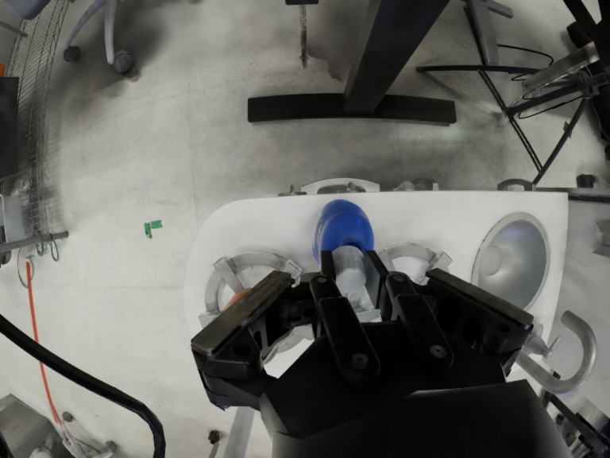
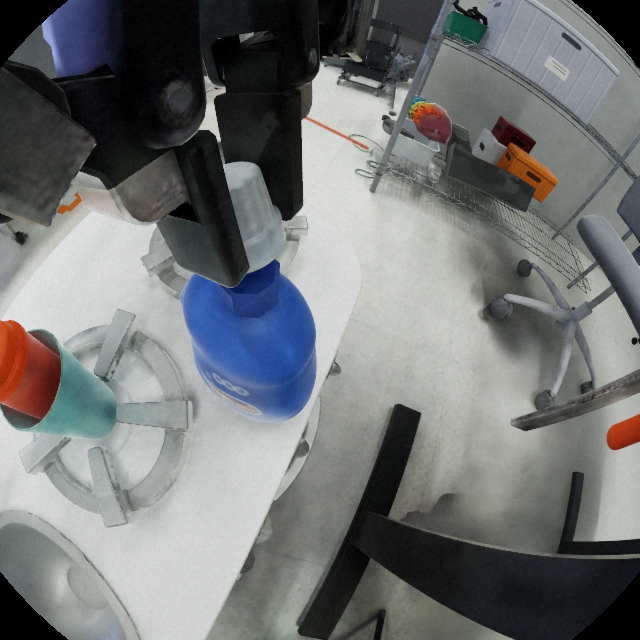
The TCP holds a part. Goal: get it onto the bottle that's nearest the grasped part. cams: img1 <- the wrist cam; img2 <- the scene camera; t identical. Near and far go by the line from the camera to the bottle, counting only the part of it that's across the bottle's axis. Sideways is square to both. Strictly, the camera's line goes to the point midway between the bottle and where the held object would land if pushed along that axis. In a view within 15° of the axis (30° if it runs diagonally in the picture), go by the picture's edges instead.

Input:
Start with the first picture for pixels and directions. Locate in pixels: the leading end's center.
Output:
[345, 261]
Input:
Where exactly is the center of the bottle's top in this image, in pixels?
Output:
[352, 253]
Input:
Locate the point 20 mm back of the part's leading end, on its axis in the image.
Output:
[350, 278]
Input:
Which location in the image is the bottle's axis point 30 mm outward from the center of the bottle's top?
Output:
[360, 265]
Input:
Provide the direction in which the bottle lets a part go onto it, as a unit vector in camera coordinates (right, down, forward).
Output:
[0.03, -0.13, 0.99]
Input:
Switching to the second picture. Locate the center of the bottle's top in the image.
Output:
[248, 271]
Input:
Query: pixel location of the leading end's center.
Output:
[245, 246]
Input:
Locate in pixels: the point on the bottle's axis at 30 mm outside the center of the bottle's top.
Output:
[247, 185]
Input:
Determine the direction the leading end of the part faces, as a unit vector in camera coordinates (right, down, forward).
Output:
[0.09, 0.57, 0.82]
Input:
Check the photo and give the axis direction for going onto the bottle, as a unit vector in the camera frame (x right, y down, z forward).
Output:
[-0.18, 0.47, 0.86]
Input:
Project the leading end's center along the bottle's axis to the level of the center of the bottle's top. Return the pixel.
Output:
[245, 254]
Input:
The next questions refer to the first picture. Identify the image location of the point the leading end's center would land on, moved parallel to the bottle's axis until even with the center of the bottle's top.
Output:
[345, 260]
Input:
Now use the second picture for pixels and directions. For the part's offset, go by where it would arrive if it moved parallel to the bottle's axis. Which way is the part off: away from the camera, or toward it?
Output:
away
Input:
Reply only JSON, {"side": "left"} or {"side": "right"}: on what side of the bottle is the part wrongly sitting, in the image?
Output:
{"side": "left"}
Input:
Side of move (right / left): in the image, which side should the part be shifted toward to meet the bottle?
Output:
Right
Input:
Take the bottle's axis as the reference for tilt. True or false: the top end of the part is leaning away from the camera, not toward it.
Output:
True
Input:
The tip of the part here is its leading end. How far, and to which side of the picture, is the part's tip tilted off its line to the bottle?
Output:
14° to the right
